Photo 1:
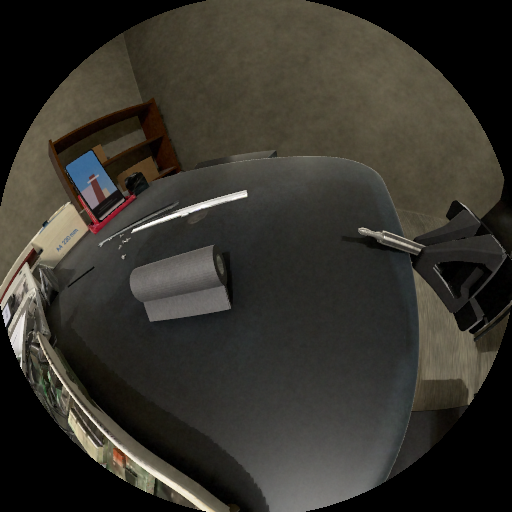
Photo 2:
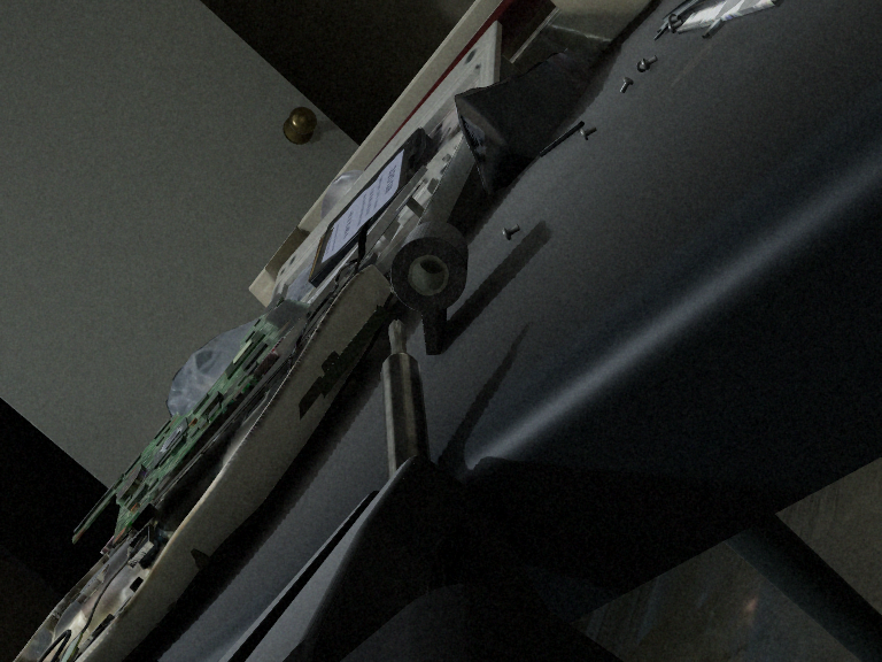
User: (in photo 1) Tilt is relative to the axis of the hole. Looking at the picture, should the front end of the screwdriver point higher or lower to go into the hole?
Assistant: lower
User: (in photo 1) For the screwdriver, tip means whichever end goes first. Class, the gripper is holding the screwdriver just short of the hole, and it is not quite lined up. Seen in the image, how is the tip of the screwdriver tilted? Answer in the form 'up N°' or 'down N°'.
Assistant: up 24°
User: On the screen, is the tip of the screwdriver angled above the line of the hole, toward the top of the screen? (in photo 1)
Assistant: Yes
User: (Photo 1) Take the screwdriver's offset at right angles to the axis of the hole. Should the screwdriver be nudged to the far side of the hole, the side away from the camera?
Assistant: Yes
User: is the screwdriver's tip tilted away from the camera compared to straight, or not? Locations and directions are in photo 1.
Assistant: no
